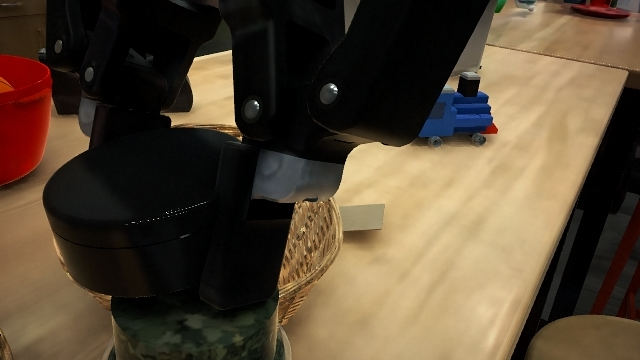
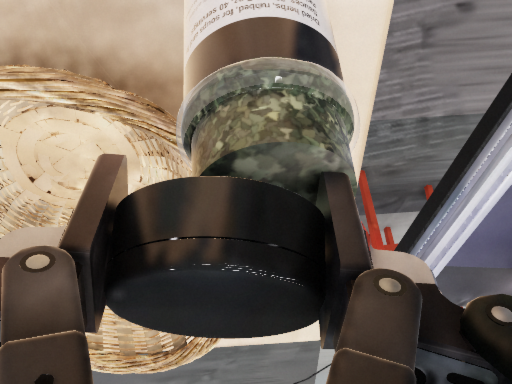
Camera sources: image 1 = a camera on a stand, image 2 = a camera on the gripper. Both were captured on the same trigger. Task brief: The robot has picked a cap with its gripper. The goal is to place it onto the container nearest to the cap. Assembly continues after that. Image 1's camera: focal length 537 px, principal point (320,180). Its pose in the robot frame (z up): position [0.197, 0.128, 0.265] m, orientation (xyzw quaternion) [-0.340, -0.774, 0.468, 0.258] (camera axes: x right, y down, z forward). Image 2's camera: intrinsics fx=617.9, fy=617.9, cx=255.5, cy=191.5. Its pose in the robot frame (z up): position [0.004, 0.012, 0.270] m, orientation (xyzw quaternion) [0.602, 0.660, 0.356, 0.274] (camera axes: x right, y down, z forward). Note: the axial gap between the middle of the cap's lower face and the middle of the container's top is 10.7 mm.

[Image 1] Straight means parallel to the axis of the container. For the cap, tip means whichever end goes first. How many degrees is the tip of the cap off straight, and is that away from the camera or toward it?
2°, away from the camera
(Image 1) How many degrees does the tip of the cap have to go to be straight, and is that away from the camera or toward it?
2°, toward the camera
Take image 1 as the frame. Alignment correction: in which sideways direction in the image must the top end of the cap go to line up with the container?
Right
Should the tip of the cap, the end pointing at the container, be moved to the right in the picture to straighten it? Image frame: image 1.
No
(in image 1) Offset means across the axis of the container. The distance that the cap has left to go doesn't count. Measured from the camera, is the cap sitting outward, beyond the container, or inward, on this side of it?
Outward
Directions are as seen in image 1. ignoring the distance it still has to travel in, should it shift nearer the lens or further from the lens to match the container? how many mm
nearer the lens, 12 mm
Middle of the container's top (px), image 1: (197,292)
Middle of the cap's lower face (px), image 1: (166,233)
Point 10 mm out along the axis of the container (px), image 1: (196,259)
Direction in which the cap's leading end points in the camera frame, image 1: [0.07, 0.87, 0.49]
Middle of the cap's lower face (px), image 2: (220,228)
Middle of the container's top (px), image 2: (274,196)
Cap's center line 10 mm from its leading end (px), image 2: (218,268)
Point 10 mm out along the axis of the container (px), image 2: (278,230)
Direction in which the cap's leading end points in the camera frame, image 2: [0.02, -0.88, 0.48]
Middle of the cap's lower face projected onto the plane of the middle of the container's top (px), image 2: (219,192)
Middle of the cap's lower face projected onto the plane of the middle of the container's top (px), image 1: (168,267)
